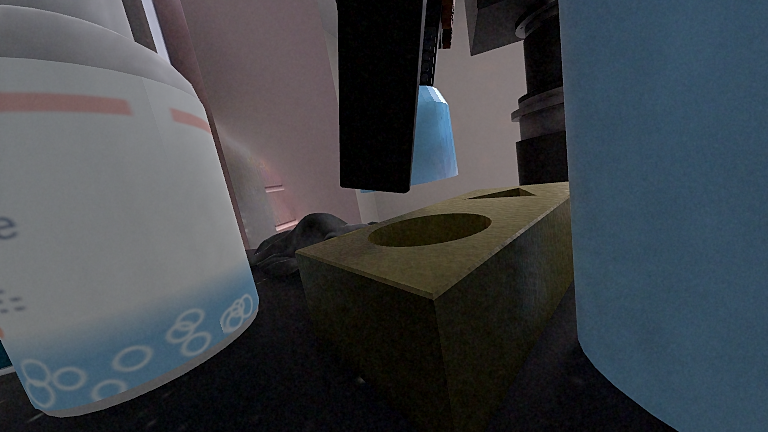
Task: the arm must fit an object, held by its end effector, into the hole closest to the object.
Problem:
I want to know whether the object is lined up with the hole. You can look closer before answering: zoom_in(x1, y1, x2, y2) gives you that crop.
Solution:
zoom_in(320, 70, 530, 280)
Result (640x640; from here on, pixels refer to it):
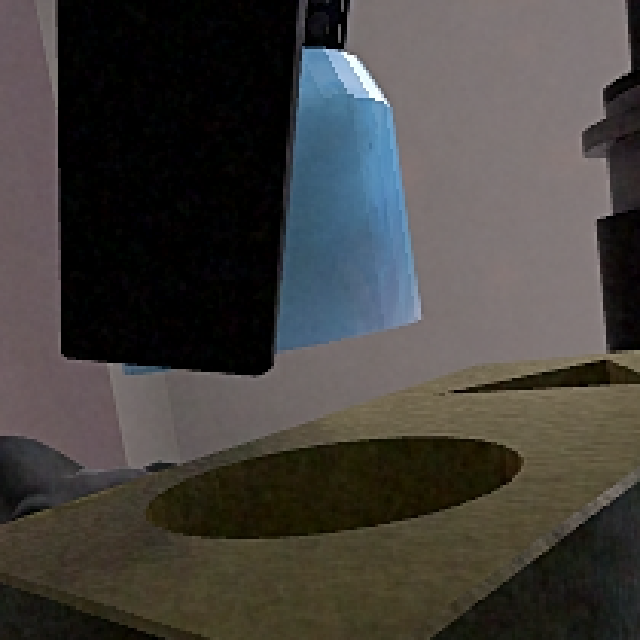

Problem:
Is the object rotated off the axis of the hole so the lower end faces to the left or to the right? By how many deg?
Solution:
0°

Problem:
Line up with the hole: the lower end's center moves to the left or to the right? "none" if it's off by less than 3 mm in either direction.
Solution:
right

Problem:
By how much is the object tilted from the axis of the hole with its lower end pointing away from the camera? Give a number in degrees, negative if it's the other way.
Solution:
1

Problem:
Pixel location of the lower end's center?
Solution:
[268, 345]

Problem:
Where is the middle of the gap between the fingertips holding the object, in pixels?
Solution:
[218, 338]

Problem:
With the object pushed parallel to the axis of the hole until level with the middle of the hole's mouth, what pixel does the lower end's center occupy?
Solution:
[286, 455]

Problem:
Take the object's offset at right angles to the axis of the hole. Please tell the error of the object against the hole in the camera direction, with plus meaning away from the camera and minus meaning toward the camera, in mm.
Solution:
+16 mm

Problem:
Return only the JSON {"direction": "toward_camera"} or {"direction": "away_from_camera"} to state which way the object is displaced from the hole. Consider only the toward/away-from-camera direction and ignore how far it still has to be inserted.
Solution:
{"direction": "away_from_camera"}

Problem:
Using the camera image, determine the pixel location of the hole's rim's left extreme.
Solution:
[147, 504]

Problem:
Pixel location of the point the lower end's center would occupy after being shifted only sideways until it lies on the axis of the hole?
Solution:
[303, 345]
